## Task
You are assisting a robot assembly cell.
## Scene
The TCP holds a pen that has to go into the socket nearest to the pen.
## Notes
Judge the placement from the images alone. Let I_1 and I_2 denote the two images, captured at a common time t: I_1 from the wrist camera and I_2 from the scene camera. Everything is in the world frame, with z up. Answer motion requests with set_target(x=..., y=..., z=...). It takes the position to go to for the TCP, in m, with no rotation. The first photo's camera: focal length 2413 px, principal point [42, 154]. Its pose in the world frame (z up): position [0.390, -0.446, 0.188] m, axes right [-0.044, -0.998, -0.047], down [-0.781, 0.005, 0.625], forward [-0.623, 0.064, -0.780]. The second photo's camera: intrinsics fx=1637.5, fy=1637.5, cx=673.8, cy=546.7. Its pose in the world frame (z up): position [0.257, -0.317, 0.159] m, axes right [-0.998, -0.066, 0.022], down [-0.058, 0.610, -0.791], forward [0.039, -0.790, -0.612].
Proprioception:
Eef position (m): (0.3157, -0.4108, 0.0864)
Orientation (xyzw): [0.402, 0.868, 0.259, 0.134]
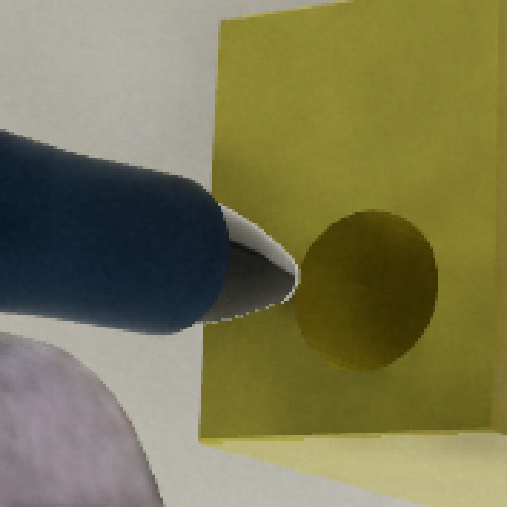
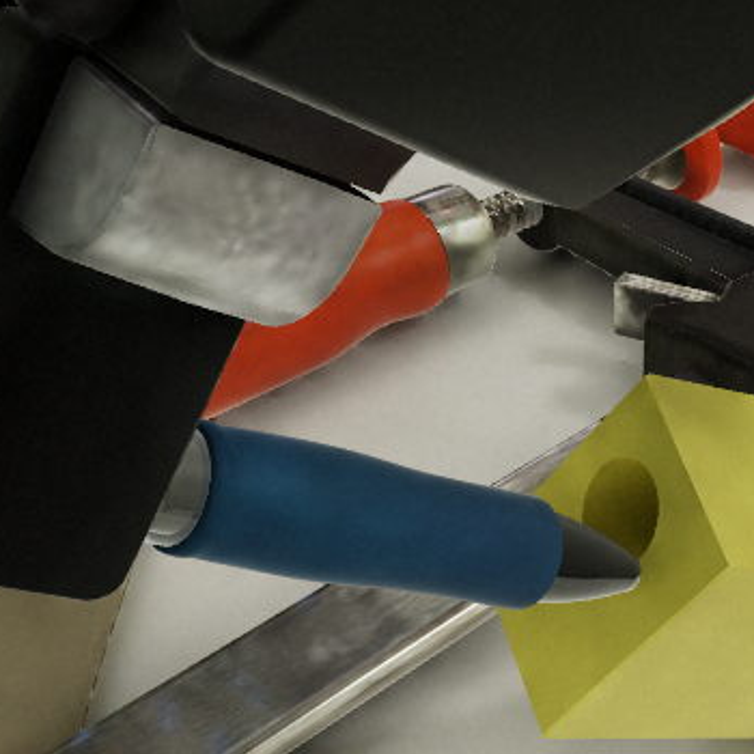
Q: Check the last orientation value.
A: [0.402, 0.868, 0.259, 0.134]

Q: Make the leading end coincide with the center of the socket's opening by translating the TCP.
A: set_target(x=0.3172, y=-0.4171, z=0.0896)
